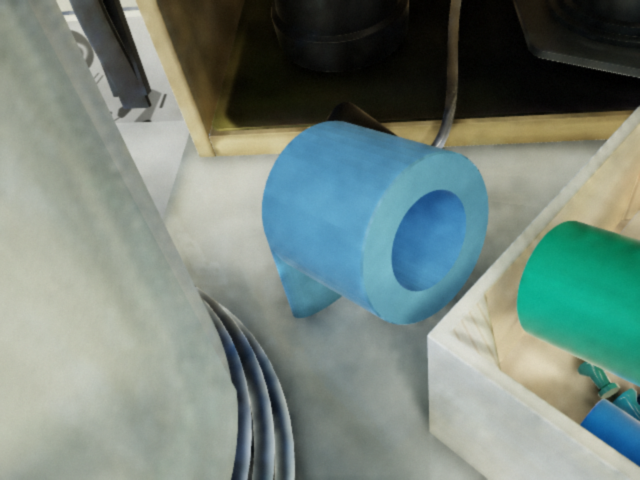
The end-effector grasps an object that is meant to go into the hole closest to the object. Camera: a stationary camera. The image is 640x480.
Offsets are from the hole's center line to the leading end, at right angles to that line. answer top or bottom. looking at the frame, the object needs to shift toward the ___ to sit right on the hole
bottom
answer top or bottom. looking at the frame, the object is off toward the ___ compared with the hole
top
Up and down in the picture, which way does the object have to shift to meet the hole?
Down
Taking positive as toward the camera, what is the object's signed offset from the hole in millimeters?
+6.5 mm
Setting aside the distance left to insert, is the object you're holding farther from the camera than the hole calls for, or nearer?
Nearer
